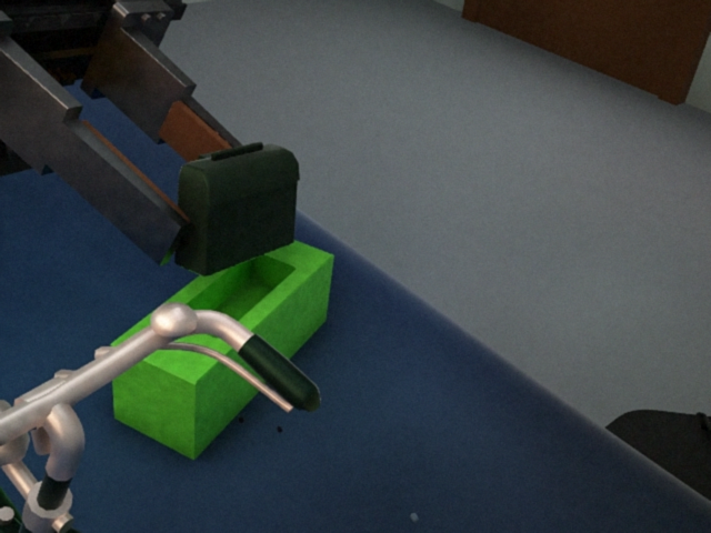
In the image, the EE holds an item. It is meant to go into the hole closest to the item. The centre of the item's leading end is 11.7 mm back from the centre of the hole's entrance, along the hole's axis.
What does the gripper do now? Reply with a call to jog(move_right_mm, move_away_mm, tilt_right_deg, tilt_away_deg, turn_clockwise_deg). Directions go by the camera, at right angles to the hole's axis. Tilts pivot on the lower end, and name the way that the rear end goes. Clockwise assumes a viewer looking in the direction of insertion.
jog(0.5, -4.3, -1, -10, -9)
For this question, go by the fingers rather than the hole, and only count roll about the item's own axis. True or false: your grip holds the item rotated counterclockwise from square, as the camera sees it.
False
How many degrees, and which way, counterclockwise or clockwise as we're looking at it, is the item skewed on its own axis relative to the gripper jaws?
6.7 degrees clockwise
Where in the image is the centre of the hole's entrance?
[236, 291]
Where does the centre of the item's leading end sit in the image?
[237, 253]
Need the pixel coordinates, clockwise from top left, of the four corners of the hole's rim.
[168, 317], [253, 250], [297, 267], [217, 339]
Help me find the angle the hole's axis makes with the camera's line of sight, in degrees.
53.9
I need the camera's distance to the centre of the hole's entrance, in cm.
26.6 cm
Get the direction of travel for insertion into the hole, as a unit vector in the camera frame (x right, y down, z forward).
[-0.12, 0.82, 0.55]
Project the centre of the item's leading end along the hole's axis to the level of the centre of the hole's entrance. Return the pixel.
[235, 283]
